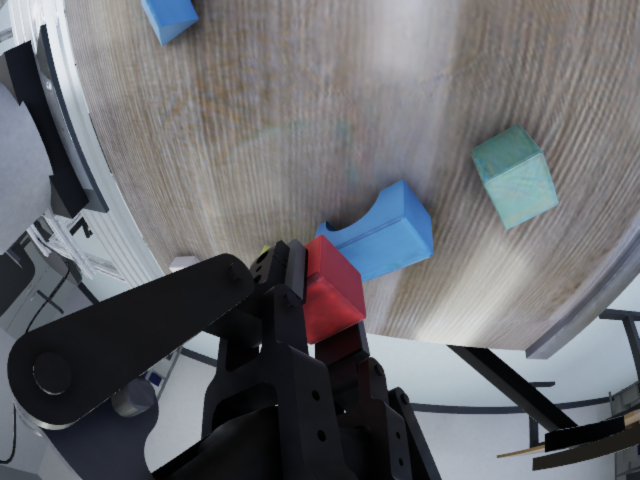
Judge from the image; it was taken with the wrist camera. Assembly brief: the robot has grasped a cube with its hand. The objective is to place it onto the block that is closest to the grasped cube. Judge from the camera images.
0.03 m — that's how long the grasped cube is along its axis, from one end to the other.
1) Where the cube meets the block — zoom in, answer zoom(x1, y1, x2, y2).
zoom(190, 90, 490, 390)
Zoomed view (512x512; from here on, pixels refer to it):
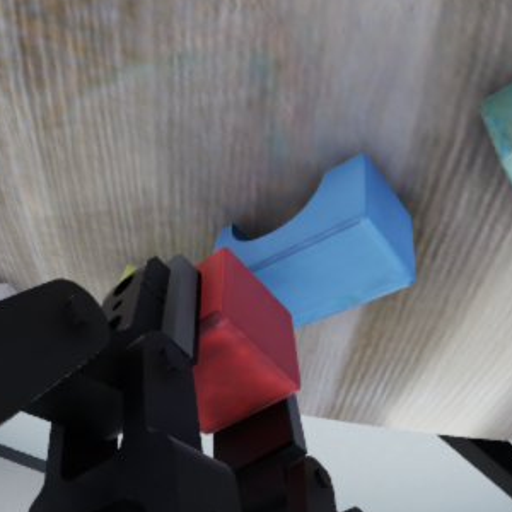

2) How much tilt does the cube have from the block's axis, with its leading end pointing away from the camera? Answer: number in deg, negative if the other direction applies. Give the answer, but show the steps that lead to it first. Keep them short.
If it were straight, the cube would be seen about 52° from end-on
It's seen about 37° from end-on
Its tail end leans 52 - 37 = 15° toward the camera, so its leading end points away from the camera
=> 15

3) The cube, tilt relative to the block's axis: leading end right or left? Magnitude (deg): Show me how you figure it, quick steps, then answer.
Leading end at (218, 306)
30 mm back along its center line: (211, 385)
If it were straight, that would be at (189, 401)
The difference has a component of 19.9 px right
At about 4.29 px/mm, that's 19.9 / 4.29 = 4.6 mm
Its tail end leans asin(4.6 / 30) = 9° that way, so its leading end points left
=> 9° left

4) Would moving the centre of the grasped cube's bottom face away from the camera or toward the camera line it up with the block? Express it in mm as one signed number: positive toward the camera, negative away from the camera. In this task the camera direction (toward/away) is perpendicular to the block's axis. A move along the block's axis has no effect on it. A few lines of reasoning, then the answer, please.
Leading end at (218, 306), block at (303, 290)
Gap along the axis ≈ 14.2 mm
Pushed straight on, it lands at (229, 269)
Its miss has a component of 4.4 px toward the camera
Scale that way ≈ 2.27 px/mm
Offset = 4.4 / 2.27 = 1.9 mm
=> -1.9
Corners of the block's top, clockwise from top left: (198, 293), (363, 215), (417, 285), (258, 344)
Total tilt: 18°
